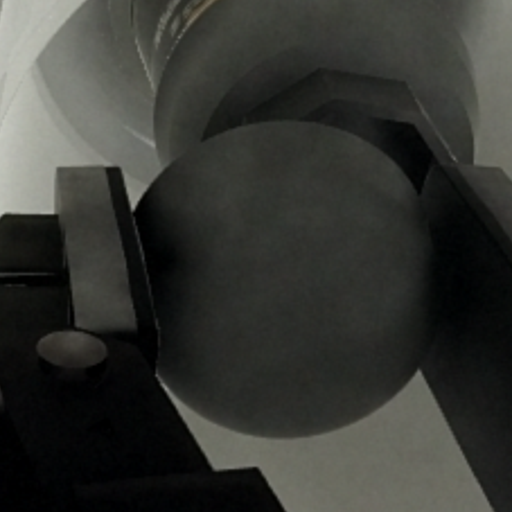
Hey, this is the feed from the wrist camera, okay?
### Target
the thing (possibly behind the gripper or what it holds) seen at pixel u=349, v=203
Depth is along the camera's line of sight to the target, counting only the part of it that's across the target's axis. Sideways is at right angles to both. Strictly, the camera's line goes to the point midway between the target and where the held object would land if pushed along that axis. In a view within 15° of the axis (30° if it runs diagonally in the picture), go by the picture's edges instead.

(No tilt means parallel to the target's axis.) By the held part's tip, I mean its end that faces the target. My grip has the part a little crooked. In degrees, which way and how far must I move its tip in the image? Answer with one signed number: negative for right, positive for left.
-2°
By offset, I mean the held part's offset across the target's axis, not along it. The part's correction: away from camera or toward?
Away from the camera.
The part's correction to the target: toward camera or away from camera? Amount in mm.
Away from camera, 4.3 mm.
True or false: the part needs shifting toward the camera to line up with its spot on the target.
False
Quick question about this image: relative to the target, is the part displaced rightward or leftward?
It's displaced leftward.
